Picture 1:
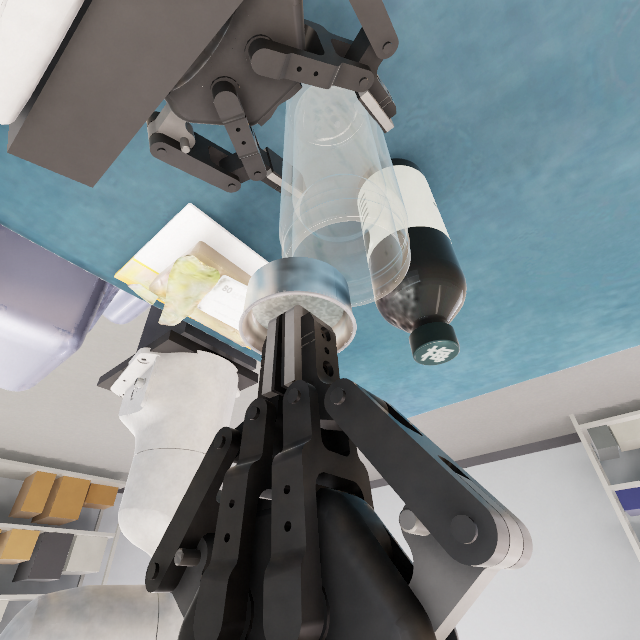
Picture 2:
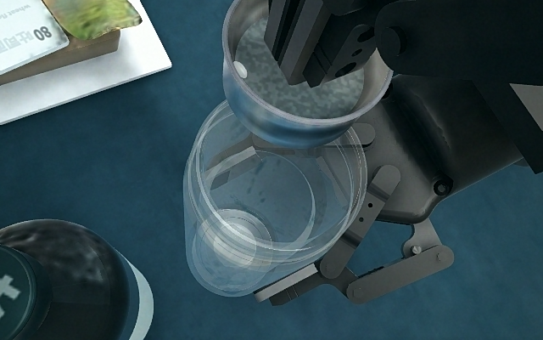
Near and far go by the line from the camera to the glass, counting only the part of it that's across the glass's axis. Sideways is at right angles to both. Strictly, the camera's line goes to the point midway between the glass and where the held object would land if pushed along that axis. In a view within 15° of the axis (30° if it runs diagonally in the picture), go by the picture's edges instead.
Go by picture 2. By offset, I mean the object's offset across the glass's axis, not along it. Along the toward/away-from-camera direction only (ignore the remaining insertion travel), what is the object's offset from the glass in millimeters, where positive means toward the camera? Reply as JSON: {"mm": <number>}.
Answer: {"mm": -22}
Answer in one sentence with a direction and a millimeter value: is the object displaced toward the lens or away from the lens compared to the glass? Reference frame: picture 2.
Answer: It is displaced 22 mm away from the lens.
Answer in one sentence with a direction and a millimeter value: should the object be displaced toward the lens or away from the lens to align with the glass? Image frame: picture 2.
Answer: It should be displaced 22 mm toward the lens.
